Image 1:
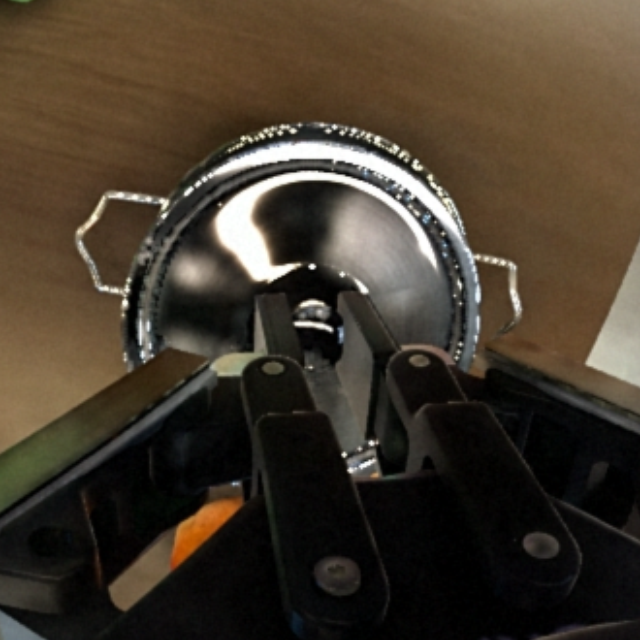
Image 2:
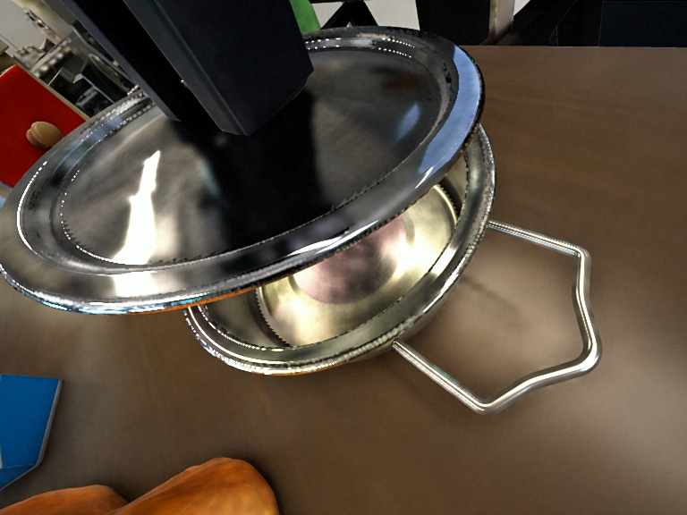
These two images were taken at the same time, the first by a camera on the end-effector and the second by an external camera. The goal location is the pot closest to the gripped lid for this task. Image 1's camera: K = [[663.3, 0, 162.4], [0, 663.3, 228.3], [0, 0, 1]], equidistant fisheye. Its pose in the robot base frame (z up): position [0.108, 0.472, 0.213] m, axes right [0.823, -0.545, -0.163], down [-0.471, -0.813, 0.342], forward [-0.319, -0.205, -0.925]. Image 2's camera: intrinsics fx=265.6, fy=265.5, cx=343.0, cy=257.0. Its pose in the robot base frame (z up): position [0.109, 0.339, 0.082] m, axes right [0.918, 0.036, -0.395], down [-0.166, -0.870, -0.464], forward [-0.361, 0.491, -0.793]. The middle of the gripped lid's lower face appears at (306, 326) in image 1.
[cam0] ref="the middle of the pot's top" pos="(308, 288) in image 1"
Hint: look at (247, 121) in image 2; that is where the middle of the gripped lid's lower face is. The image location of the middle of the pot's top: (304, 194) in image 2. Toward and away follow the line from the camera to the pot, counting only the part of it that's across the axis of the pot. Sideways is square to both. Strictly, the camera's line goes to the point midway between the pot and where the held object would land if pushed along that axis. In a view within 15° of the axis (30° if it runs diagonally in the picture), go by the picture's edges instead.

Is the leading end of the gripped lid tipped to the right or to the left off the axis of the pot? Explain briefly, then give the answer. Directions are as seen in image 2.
Leading end at (247, 121)
10 mm back along its center line: (224, 72)
If it were straight, that would be at (213, 78)
The difference has a component of 12.3 px to the right
At about 4.98 px/mm, that's 12.3 / 4.98 = 2.5 mm
Its back end leans asin(2.5 / 10) = 14° that way, so its leading end points to the left
Answer: left

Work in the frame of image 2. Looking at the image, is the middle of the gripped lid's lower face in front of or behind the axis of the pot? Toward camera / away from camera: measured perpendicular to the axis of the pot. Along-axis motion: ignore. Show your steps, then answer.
Image 2: leading end at (247, 121), pot at (304, 194)
Image 1: leading end at (306, 326), pot at (308, 288)
Let g be the gap along the axis, d the offset away from image 2's camera, and s the offset to the right in image 2
s ≈ -0.2 mm
In image 2 it looks 20.6 mm out along the axis: 0.8 g + 0.6 d = 20.6
In image 1 it looks -1.3 mm across the axis (right is positive): -0.84 d + 0.54 s = -1.3
Solving: g = 24.7 mm, d = 1.4 mm
Answer: behind

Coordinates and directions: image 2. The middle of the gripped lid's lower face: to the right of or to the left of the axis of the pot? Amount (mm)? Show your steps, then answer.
Leading end at (247, 121), pot at (304, 194)
Gap along the axis ≈ 24.6 mm
Pushed straight on, it lands at (302, 192)
Its miss has a component of 0.6 px to the left
Scale that way ≈ 3.31 px/mm
Offset = 0.6 / 3.31 = 0.2 mm
Answer: 0.2 mm left
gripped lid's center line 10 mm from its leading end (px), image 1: (312, 337)
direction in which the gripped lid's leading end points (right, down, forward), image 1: [0.05, -0.13, 0.99]
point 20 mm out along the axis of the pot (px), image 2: (262, 140)
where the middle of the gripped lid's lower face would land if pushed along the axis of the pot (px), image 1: (303, 287)
